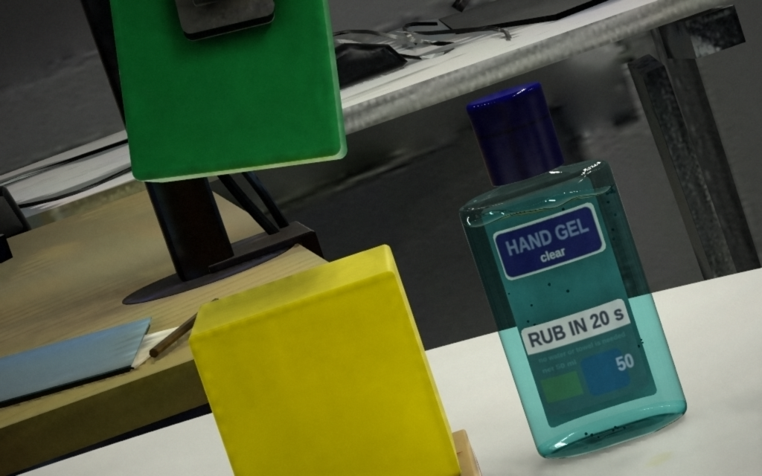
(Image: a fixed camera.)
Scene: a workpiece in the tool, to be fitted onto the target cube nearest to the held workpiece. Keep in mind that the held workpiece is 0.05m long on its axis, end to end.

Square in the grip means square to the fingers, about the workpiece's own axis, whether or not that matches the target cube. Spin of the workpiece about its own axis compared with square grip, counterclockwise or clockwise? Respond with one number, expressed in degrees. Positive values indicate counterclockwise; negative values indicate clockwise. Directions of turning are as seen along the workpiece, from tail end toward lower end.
1.2
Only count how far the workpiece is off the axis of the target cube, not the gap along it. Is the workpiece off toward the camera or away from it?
away
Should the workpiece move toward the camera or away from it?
toward
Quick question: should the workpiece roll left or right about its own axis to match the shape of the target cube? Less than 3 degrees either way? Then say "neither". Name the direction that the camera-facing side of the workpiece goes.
neither
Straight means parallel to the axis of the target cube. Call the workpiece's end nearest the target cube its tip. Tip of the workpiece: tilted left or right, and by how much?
Left by 11.5°
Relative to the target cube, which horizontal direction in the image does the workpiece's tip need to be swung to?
Right
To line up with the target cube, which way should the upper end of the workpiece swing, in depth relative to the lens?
Toward the lens
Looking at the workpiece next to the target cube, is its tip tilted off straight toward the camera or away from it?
Its tip is tilted off toward the camera.
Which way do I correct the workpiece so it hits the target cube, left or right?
right
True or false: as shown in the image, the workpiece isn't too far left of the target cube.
False
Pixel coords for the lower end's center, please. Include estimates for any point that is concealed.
(244, 170)
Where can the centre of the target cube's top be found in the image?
(291, 288)
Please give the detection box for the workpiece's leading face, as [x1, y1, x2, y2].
[132, 155, 348, 183]
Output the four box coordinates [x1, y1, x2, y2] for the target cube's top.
[185, 241, 393, 338]
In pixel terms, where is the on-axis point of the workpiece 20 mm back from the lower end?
(234, 87)
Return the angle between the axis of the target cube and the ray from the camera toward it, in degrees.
82.3
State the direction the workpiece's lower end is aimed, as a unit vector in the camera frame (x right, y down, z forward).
[0.13, 0.99, 0.01]
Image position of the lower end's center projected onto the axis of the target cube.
(252, 174)
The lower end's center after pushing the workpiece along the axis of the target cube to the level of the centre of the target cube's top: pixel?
(282, 281)
